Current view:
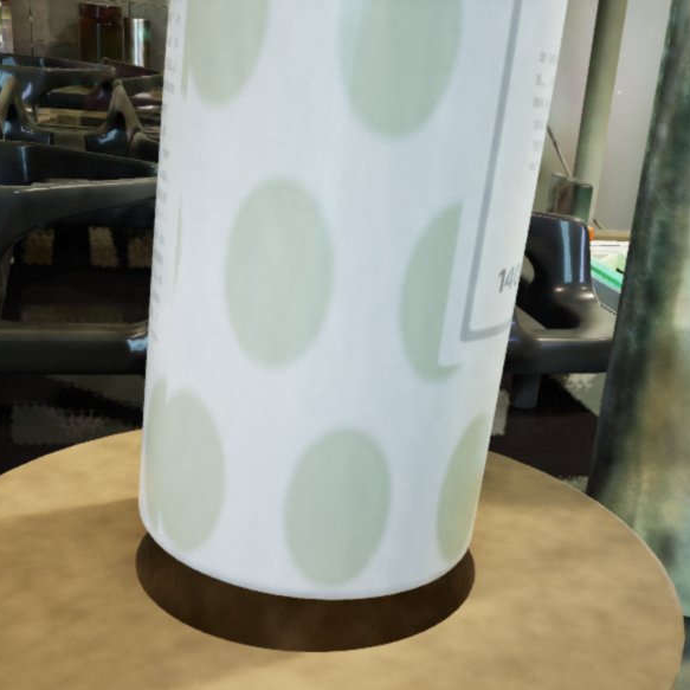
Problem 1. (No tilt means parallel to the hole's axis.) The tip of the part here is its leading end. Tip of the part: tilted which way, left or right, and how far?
3.3° to the left
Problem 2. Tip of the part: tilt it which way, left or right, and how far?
3.3° to the right
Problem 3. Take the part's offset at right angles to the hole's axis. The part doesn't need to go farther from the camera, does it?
No, it doesn't.
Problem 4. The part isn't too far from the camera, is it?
Yes, it is.
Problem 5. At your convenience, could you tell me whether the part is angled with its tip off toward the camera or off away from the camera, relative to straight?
Toward
